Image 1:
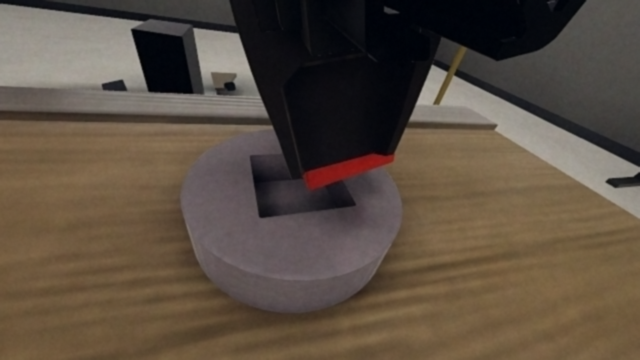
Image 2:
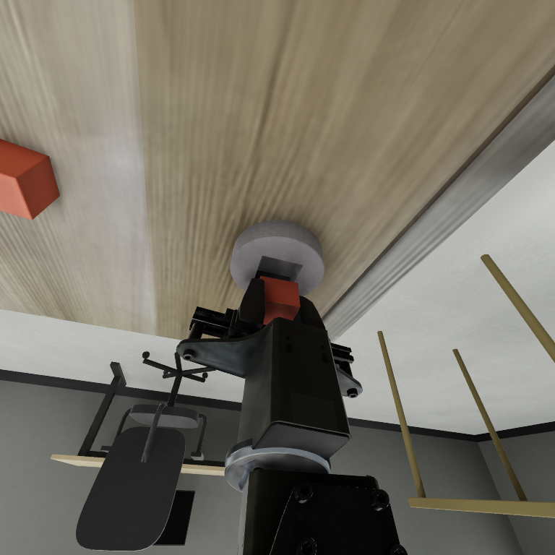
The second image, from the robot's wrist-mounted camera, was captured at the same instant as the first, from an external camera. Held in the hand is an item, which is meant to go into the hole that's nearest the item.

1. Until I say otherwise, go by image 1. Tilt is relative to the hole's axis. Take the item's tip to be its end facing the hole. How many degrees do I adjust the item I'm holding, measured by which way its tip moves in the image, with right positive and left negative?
-12°
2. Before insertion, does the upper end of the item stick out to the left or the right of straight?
left
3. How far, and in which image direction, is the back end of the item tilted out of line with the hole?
12° to the left
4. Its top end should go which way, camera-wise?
Away from the camera.
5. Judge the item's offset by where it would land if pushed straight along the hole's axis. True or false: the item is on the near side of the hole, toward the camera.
False
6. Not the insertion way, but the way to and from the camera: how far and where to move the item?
7.1 mm closer to the camera
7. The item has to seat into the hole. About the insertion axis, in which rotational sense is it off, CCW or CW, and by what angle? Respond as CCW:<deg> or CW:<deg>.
CCW:4
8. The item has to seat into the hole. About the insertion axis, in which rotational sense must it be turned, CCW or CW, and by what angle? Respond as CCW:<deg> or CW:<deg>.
CW:4
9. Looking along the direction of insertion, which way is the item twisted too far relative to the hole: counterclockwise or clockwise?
counterclockwise
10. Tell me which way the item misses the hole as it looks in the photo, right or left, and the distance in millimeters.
Right, 10.2 millimeters
